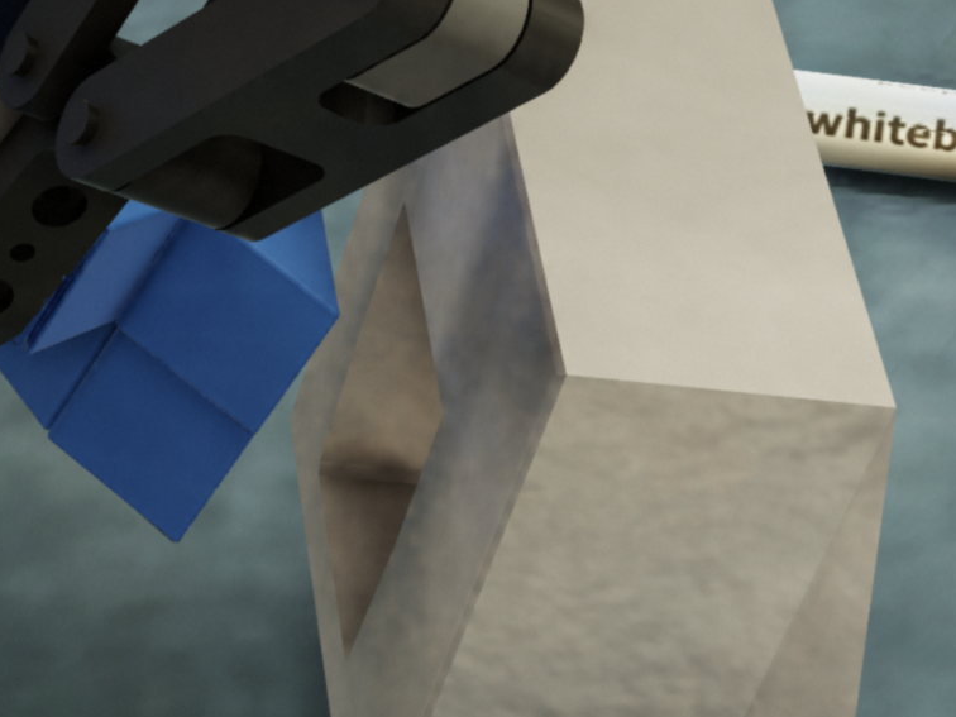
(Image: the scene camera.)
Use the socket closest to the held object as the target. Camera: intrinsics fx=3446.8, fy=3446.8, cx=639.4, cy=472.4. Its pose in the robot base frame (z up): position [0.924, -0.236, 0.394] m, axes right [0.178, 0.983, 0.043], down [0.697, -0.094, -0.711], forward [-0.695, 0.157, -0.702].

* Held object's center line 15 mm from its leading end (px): [149, 317]

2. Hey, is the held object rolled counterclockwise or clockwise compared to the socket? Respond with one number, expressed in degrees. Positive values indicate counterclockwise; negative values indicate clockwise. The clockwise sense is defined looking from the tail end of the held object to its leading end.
+2
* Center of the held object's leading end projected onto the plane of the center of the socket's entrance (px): [375, 361]

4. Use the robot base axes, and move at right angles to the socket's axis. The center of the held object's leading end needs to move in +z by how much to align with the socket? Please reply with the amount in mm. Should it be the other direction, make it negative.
-4.9
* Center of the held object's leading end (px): [249, 349]

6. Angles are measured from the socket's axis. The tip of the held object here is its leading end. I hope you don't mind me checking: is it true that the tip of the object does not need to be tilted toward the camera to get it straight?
No

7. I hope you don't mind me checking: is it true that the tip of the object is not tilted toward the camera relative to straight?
Yes
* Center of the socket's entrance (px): [375, 438]

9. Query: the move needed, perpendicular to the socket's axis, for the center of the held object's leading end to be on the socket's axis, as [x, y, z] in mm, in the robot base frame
[9.9, -1.3, -4.9]
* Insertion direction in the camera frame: [0.94, 0.09, 0.33]

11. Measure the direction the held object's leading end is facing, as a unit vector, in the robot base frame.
[-0.02, 0.86, -0.50]
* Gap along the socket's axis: 17.5 mm
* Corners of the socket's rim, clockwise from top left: [404, 199], [443, 413], [347, 675], [316, 461]

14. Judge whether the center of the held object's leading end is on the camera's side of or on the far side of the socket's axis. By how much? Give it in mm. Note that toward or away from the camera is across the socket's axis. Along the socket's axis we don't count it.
4.0 mm to the far side

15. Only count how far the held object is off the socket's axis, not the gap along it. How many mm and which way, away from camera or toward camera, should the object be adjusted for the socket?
4.0 mm toward the camera.

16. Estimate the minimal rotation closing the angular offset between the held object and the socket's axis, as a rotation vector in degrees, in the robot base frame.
[16, 0, -1]
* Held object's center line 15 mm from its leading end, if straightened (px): [139, 338]
